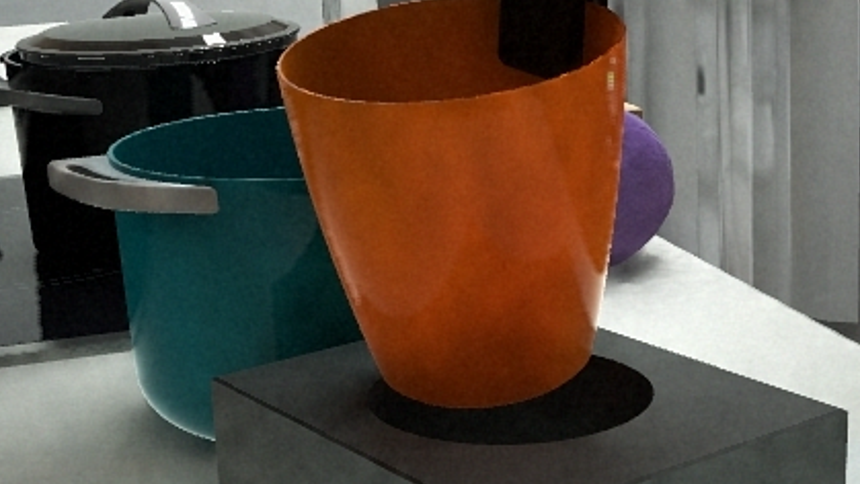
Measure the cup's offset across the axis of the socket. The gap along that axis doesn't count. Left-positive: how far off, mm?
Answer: 5.4 mm
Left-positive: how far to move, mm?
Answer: -5.4 mm
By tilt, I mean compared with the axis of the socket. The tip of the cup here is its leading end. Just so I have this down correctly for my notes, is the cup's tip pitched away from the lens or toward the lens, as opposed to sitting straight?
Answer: Away
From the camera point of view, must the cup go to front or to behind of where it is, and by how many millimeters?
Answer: To front, 13.1 mm
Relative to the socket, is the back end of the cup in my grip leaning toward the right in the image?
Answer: No
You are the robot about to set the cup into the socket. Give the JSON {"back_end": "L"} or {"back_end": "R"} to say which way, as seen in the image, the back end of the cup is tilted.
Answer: {"back_end": "L"}
